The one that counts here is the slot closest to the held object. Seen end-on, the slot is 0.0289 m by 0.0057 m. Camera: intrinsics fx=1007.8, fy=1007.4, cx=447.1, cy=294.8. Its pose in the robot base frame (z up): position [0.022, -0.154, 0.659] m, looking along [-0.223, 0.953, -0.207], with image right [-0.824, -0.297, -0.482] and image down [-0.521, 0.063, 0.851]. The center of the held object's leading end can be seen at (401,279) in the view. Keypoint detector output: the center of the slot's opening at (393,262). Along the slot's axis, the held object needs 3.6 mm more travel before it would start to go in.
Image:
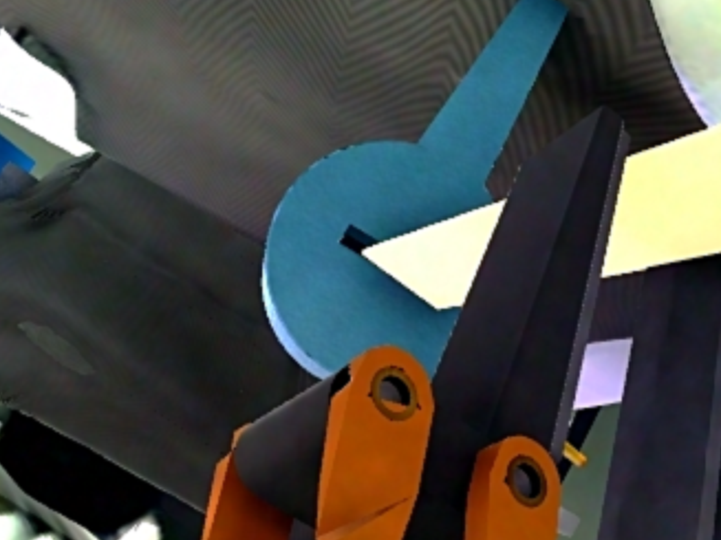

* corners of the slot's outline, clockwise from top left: (349,223), (446,282), (436,301), (338,242)
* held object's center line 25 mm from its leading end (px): (449,266)
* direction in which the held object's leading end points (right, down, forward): [-0.48, 0.10, 0.87]
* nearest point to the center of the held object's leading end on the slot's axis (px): (395,260)
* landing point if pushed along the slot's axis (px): (399,281)
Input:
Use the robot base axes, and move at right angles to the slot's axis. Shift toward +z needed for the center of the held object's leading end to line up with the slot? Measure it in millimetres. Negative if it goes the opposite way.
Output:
-3
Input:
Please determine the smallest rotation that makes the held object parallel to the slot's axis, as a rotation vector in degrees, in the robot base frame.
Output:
[-8, -1, 15]
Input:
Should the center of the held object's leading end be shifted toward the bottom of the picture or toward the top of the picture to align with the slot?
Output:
up
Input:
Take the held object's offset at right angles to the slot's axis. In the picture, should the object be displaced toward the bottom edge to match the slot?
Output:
No
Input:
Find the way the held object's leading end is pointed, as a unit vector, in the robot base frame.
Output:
[0.15, 0.98, 0.14]
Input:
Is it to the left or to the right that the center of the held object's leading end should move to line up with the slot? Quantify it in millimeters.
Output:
2 mm left
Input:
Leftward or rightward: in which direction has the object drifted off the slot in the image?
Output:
Rightward
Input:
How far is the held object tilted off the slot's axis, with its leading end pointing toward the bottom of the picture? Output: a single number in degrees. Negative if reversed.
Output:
0
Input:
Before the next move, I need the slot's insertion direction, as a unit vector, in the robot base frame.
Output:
[-0.11, 0.99, 0.00]
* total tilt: 17 deg
